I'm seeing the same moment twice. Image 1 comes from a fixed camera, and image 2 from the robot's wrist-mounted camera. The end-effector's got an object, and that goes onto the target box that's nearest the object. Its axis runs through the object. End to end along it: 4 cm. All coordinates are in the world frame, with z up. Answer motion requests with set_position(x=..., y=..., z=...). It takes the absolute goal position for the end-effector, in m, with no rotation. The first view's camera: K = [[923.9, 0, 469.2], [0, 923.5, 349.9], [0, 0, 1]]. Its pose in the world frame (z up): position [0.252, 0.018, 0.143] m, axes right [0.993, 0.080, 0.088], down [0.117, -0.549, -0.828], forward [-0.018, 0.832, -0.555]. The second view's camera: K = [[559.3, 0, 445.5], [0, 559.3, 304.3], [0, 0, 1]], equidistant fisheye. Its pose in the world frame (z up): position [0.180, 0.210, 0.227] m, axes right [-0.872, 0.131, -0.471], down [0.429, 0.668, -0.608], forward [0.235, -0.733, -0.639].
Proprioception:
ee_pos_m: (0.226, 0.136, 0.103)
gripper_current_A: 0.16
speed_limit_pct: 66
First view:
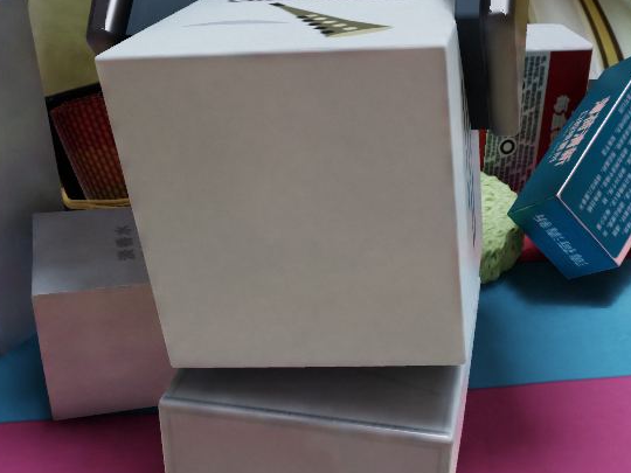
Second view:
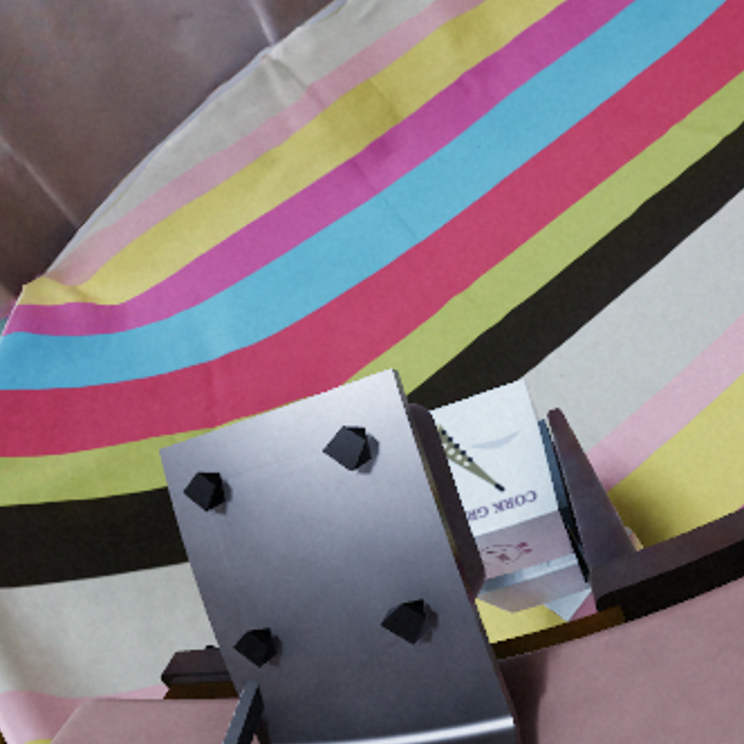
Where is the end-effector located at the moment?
(0.226, 0.136, 0.103)
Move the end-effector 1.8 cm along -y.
set_position(x=0.226, y=0.118, z=0.103)
